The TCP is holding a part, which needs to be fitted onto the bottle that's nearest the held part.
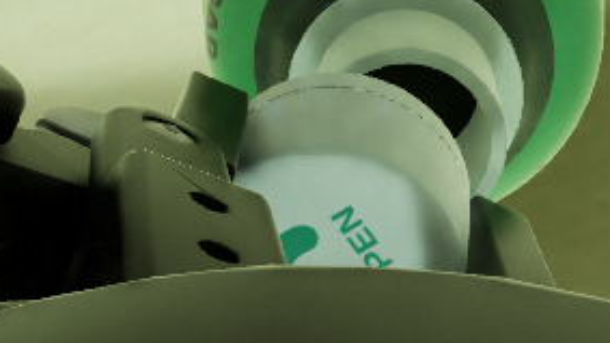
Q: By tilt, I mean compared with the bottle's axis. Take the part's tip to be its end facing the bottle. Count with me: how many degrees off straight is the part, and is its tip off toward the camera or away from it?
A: 5 degrees, toward the camera.
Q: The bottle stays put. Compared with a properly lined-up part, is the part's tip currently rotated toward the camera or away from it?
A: The tip is rotated 5° toward the camera.
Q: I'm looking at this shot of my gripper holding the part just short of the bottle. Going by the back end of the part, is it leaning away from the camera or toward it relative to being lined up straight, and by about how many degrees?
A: Away from the camera, 5°
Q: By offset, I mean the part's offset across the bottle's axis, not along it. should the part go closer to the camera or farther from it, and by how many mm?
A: closer to the camera, 1.5 mm
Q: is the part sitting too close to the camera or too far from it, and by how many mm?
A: too far from the camera, 1.5 mm
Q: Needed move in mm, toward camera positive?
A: 1.5 mm
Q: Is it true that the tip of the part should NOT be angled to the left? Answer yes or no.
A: no
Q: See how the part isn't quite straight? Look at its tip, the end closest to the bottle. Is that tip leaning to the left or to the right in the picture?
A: Right
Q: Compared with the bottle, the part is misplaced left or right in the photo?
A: Left
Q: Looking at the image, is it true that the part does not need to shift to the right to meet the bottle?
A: No
